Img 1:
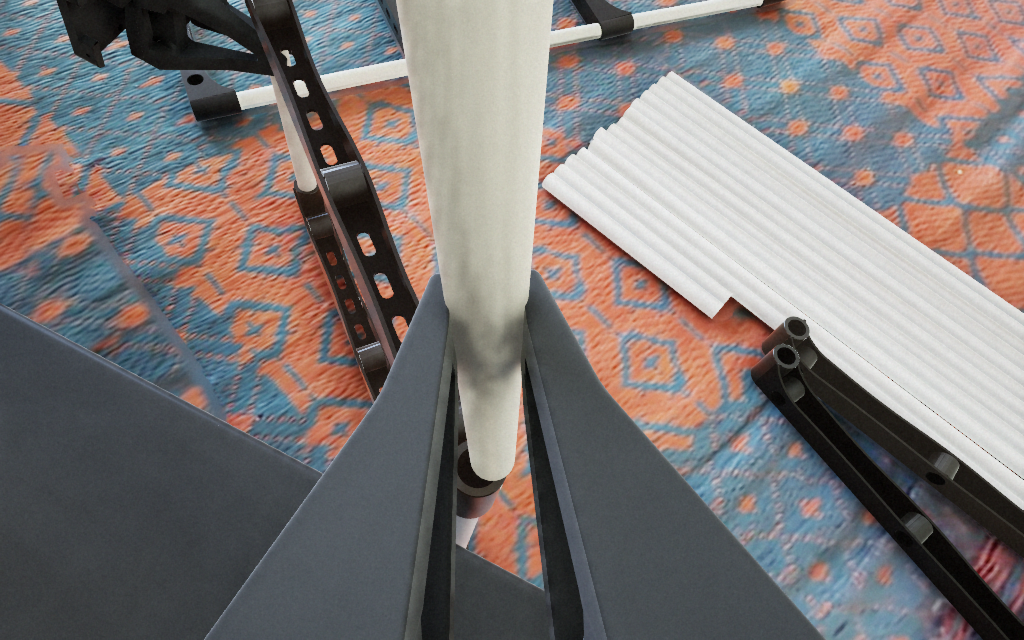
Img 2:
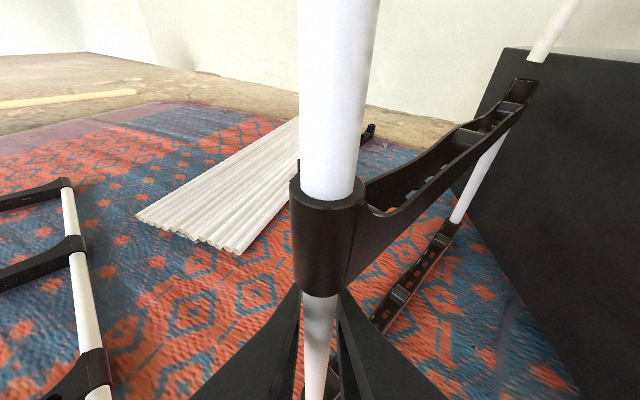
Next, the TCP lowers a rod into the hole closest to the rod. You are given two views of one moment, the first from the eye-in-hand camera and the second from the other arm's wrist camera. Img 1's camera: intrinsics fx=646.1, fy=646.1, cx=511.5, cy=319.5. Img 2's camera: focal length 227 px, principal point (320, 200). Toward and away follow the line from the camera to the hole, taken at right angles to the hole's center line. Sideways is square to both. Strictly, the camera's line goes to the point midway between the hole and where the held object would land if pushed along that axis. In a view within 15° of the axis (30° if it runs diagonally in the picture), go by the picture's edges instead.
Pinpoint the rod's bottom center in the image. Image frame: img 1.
(492, 458)
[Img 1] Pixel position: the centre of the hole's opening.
(477, 467)
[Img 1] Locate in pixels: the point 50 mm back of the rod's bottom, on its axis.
(490, 403)
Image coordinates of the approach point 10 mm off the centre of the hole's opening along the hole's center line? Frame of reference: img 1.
(480, 458)
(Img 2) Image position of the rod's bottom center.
(534, 60)
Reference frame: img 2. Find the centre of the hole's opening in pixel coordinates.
(527, 80)
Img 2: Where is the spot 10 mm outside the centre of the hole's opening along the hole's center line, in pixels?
(533, 68)
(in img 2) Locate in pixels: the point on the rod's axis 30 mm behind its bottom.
(559, 20)
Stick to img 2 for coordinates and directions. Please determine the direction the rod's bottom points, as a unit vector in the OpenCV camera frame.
[-0.09, 0.74, 0.67]
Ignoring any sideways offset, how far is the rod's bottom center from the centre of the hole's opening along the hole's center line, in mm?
15.5 mm
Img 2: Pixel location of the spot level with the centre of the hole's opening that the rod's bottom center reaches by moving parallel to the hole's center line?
(524, 79)
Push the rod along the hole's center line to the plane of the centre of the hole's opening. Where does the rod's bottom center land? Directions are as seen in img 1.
(487, 472)
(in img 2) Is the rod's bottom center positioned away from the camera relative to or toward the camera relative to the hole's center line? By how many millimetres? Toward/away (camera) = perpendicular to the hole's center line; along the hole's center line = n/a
away, 3.0 mm
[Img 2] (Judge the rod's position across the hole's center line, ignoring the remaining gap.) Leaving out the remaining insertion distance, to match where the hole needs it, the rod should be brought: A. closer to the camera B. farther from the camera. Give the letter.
A
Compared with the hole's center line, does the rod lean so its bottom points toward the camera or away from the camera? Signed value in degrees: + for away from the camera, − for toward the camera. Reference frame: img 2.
+1
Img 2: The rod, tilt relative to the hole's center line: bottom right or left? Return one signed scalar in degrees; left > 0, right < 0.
+6
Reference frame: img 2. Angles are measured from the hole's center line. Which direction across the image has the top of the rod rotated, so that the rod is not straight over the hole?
Right
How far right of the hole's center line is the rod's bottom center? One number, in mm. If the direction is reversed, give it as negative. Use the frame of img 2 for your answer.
-2.1
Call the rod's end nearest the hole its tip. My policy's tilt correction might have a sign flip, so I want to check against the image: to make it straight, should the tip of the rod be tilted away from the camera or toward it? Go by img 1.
The tip should be tilted toward the camera.
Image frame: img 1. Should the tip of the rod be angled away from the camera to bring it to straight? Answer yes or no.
no
